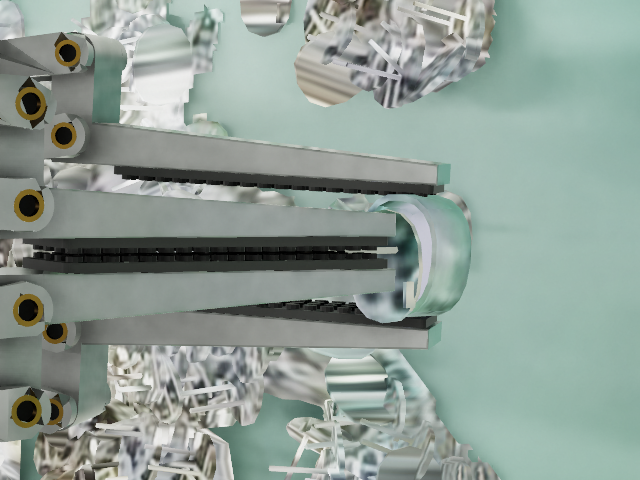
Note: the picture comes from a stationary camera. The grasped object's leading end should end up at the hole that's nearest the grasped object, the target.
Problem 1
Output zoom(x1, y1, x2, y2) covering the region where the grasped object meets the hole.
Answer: zoom(290, 140, 520, 370)
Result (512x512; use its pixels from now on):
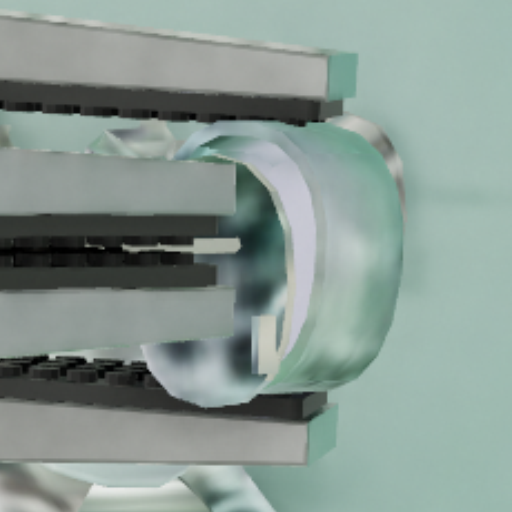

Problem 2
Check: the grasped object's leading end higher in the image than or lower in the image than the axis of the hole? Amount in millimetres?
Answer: lower, 2.3 mm

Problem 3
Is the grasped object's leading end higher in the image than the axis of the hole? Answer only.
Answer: no

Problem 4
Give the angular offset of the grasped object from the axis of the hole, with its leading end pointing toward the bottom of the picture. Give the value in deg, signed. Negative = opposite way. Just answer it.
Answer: 0

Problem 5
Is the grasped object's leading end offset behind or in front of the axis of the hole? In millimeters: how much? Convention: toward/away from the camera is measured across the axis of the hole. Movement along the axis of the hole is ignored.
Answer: in front, 8.5 mm
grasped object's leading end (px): (216,281)
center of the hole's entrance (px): (235,256)
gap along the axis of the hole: 12.5 mm
